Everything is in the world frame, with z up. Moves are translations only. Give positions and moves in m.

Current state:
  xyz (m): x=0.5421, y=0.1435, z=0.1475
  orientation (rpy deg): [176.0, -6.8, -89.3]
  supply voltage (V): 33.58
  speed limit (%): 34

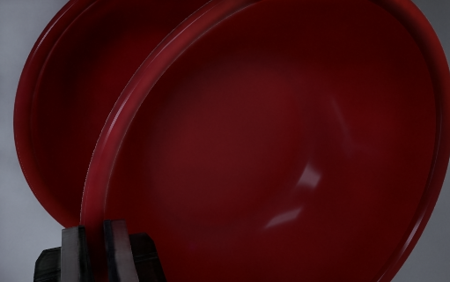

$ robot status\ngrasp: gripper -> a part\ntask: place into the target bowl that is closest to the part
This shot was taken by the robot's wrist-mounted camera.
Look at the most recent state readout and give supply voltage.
33.58 V
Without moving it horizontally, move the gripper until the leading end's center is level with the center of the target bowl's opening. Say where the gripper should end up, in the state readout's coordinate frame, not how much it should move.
x=0.5421, y=0.1435, z=0.1173
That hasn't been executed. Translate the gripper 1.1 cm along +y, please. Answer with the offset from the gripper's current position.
x=0.0000, y=0.0110, z=0.0000
